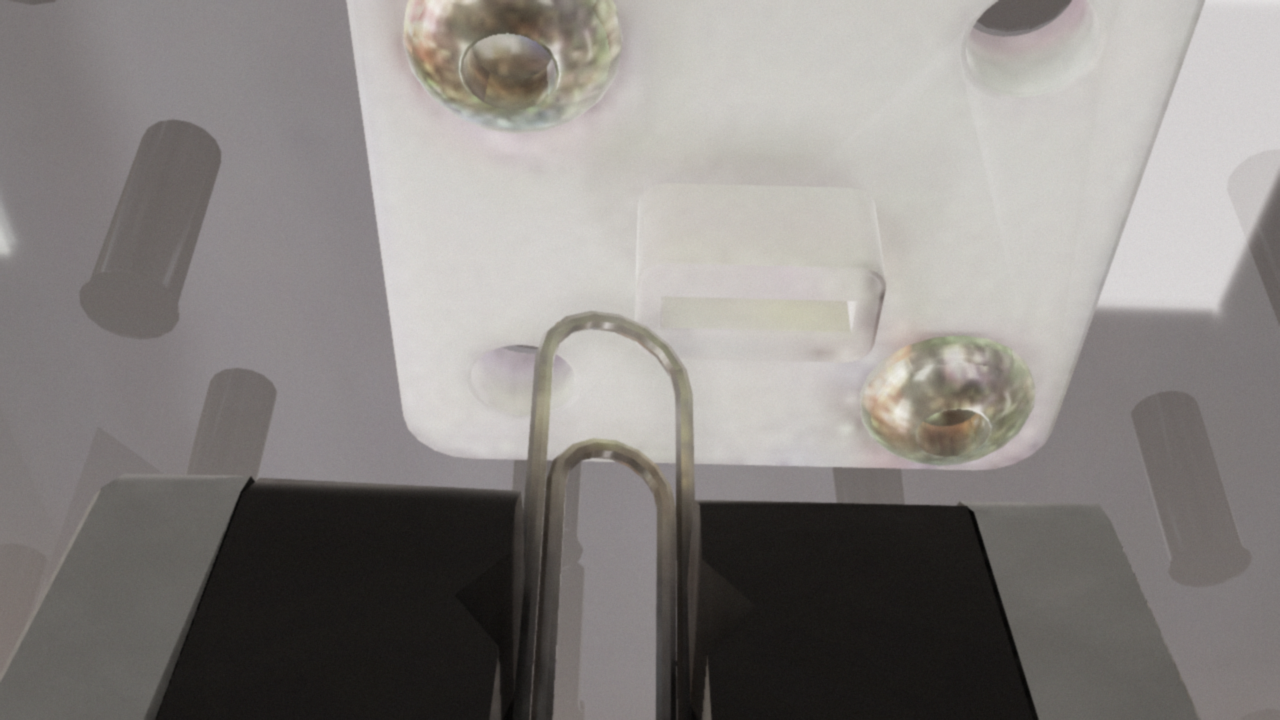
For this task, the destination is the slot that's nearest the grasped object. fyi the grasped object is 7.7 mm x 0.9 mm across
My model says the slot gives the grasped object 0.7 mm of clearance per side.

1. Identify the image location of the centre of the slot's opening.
(758, 316)
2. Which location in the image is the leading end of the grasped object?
(617, 316)
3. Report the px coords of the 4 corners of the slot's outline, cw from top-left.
(663, 298), (856, 303), (850, 334), (661, 329)
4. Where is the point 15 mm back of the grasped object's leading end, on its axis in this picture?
(609, 584)
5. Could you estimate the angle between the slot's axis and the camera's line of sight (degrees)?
46.1
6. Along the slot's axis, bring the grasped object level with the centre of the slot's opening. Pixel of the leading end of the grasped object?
(618, 261)
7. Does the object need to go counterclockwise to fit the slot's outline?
Yes
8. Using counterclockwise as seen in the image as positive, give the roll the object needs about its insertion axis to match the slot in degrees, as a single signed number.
20.8
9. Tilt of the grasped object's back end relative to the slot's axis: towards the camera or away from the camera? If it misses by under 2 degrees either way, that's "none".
none
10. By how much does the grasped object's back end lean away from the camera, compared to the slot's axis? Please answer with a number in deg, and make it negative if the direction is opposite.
0.4
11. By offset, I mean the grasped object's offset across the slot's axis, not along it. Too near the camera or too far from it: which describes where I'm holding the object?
Too near the camera.
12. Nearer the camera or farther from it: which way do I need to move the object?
Farther from it.
